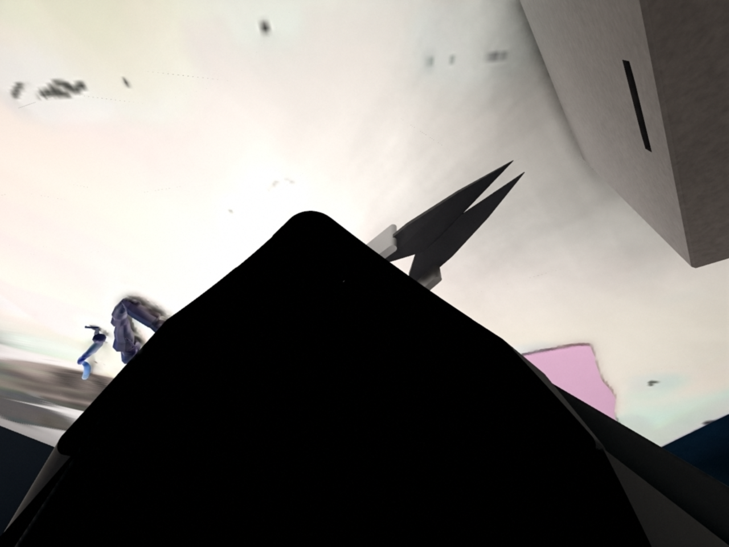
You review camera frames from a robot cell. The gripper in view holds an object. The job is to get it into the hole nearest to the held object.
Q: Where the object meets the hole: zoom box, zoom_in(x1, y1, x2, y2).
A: zoom_in(340, 0, 710, 370)
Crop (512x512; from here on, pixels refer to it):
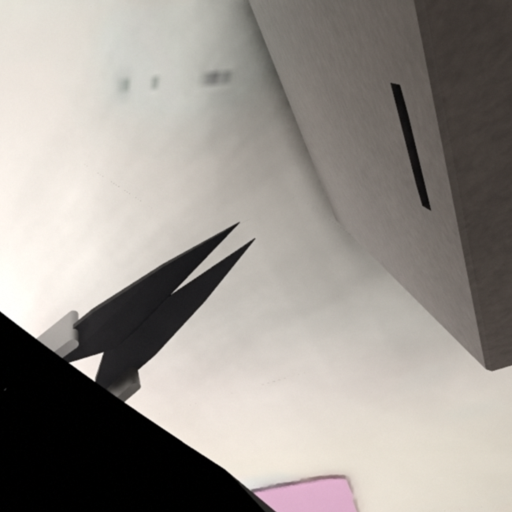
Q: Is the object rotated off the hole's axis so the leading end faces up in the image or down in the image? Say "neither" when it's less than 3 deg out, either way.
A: up
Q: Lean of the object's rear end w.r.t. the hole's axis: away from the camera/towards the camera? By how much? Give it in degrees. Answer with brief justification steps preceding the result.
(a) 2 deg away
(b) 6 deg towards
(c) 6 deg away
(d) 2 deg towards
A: If it were straight, the object would be seen about 89° from end-on
It's seen about 91° from end-on
Its rear end leans 91 - 89 = 2° away from the camera, so its leading end points towards the camera
=> a
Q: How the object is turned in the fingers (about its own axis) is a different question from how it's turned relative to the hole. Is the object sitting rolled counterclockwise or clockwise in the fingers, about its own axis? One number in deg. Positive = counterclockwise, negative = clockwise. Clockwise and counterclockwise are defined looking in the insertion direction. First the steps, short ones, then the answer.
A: Across its leading end, its midline runs from (238, 220) to (256, 240)
Square in the fingers, that would run from (237, 218) to (258, 241)
So it's rolled about 12° clockwise
=> -12
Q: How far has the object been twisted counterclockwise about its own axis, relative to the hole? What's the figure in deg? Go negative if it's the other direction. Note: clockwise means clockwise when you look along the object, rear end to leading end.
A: -5
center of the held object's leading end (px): (247, 230)
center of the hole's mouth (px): (412, 151)
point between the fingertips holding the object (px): (30, 408)
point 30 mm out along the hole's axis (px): (190, 280)
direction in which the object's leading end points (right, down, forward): [0.60, -0.55, -0.58]
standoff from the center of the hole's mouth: 19.3 mm
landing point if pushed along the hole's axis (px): (404, 135)
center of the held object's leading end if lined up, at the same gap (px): (255, 243)
